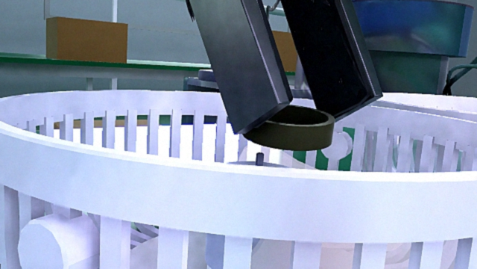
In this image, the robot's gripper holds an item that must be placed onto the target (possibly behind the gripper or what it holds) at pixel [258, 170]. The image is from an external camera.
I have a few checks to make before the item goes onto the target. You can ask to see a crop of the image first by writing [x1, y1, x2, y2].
[150, 10, 380, 240]
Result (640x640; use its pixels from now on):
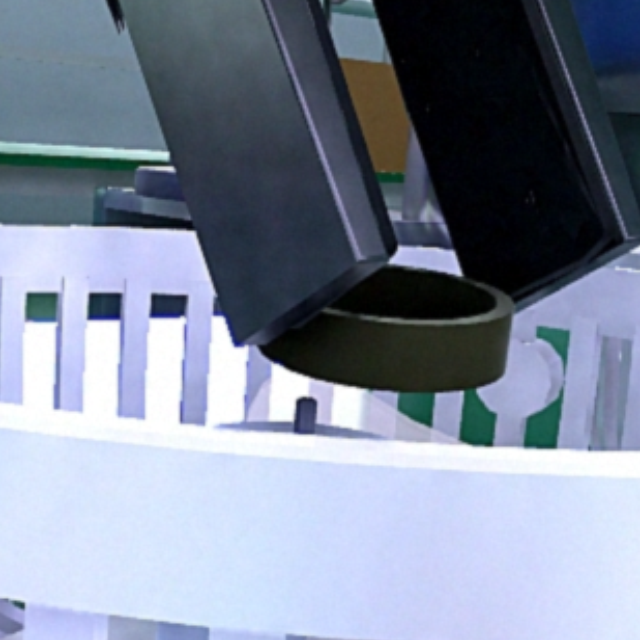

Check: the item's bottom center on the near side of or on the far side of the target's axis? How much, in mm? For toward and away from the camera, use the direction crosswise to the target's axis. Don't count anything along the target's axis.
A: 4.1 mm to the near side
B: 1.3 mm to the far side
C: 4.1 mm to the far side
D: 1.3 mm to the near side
C

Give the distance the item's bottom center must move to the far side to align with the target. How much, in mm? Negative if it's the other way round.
-4.1

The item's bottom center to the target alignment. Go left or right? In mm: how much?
8.0 mm left

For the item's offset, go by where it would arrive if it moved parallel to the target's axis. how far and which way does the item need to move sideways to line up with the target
8.0 mm left

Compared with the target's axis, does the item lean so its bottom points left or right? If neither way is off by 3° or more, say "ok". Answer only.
ok

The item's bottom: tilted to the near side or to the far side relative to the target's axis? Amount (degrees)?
7° to the far side

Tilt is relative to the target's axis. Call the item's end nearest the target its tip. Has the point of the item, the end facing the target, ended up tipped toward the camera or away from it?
Away from it
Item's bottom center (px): (380, 353)
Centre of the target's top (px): (302, 447)
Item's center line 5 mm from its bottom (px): (385, 311)
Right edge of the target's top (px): (431, 459)
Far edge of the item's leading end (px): (380, 321)
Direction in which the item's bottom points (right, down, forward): [-0.08, 0.96, 0.28]
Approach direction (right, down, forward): [-0.07, 0.99, 0.15]
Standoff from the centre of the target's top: 10.9 mm
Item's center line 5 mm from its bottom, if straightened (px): (384, 310)
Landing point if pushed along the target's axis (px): (372, 446)
